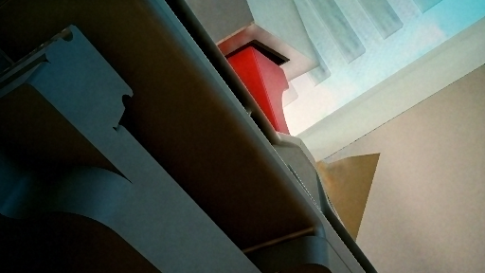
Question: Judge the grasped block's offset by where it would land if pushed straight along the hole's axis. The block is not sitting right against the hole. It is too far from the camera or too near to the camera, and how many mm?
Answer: Too near to the camera, by 1.9 mm.

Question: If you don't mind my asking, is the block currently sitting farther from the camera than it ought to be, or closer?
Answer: closer

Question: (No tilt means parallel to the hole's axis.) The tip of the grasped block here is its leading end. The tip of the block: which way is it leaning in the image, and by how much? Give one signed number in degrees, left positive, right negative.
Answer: -2.7°

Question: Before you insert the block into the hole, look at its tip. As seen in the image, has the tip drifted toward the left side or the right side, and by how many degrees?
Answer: The right side, 2.7 degrees

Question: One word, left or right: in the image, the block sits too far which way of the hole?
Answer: left

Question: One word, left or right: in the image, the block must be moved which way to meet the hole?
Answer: right

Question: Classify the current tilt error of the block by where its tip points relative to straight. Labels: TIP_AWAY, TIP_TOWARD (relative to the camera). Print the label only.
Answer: TIP_AWAY
